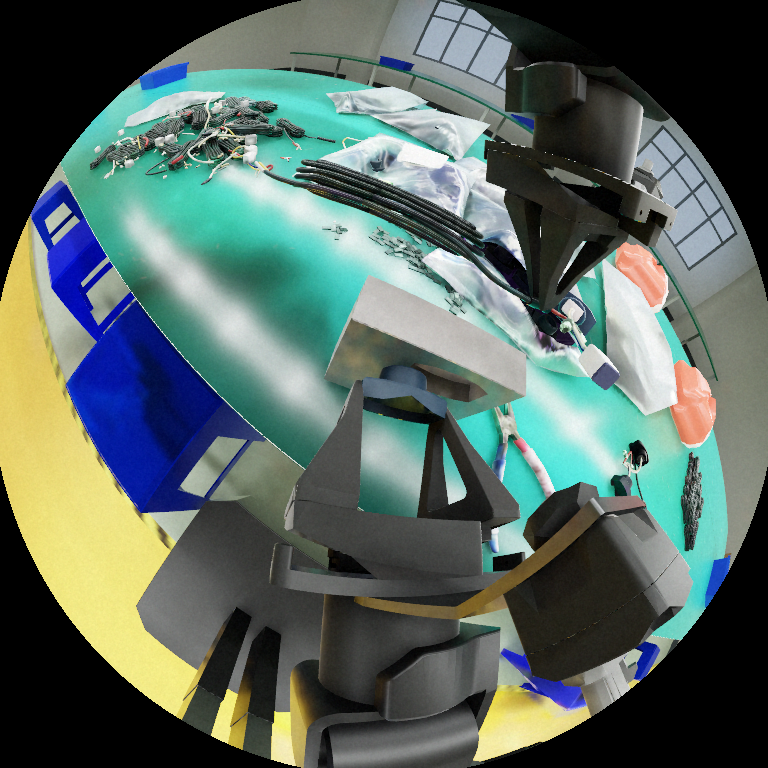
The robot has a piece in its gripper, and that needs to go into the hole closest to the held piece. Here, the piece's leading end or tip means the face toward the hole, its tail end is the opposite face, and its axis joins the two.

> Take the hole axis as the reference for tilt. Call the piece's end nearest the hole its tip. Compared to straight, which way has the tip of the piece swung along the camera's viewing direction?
Toward the camera
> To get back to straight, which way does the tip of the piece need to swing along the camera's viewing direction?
Away from the camera
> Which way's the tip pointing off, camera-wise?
Toward the camera.
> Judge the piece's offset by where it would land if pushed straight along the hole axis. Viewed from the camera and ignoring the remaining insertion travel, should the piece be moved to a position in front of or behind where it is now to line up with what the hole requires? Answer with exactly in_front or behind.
behind
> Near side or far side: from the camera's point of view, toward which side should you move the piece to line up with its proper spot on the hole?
Far side
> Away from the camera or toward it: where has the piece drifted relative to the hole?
Toward it
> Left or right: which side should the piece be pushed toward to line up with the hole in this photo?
right
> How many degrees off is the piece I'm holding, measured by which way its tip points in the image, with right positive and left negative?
-4.0°
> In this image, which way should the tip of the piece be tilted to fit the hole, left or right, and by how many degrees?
Right, 4.0 degrees
